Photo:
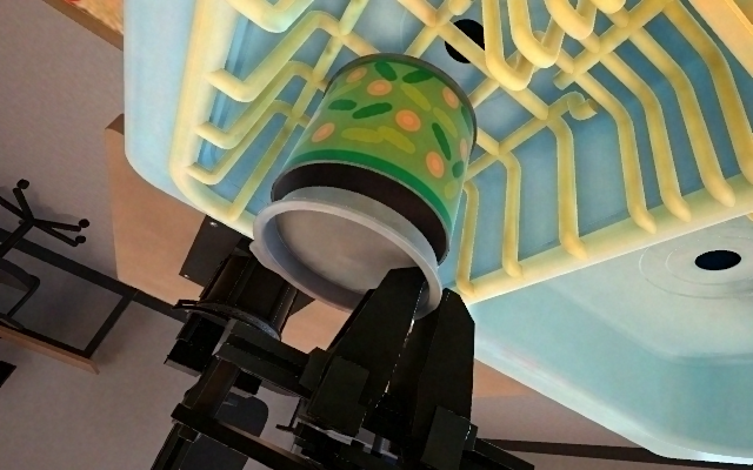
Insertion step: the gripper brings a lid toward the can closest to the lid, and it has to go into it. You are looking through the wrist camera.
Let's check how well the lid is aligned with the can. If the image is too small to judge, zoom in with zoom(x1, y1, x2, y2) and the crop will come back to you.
zoom(260, 80, 560, 380)
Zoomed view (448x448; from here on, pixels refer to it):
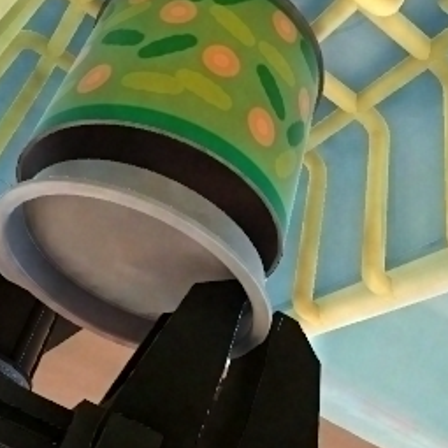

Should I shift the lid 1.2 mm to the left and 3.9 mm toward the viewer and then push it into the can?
Not yet. Tilt the lid's rear end 3.3 degrees to the right, pivoting on its leading end. Then make that move, and push it straight in.

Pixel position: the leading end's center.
x=140, y=250

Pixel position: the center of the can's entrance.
x=146, y=222

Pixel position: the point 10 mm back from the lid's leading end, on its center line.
x=124, y=285

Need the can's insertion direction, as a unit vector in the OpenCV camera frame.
[0.28, -0.79, 0.55]

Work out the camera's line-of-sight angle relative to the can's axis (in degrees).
56.9 degrees

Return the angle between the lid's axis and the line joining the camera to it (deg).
59.0 degrees

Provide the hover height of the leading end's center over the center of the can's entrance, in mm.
5.3 mm

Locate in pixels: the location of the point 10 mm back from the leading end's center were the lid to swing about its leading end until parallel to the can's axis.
x=127, y=286

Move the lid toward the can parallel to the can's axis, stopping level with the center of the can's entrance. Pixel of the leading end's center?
x=147, y=232

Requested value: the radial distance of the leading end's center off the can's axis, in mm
4.1 mm
